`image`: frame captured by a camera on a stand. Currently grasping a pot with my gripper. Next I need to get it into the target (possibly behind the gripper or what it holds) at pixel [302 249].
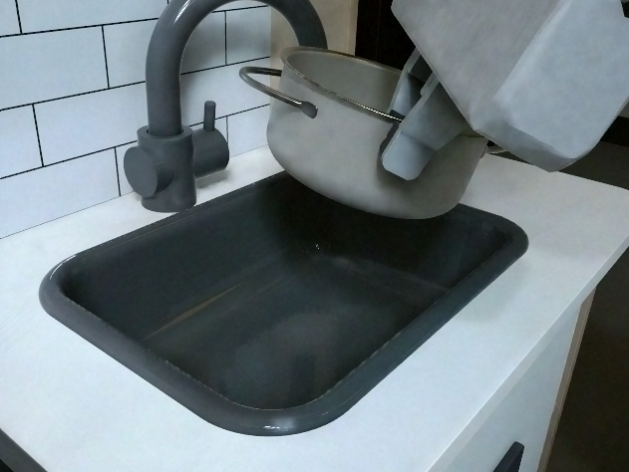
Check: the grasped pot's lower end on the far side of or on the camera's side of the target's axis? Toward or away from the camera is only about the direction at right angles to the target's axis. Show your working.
Leading end at (358, 177), target at (302, 249)
Gap along the axis ≈ 36.3 mm
Pushed straight in, it lands at (354, 235)
Its miss has a component of 16.2 px away from the camera
Scale that way ≈ 0.82 px/mm
Offset = 16.2 / 0.82 = 19.8 mm
So: far side

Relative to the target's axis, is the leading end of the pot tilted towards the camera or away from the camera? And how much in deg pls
towards, 1°
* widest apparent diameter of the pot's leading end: 175 px
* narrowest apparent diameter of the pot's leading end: 58 px
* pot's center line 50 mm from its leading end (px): (389, 92)
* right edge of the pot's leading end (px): (439, 202)
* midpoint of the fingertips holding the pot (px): (389, 161)
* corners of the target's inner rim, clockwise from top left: (30, 274), (314, 160), (527, 228), (278, 434)
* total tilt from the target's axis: 15°
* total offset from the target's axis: 35.0 mm
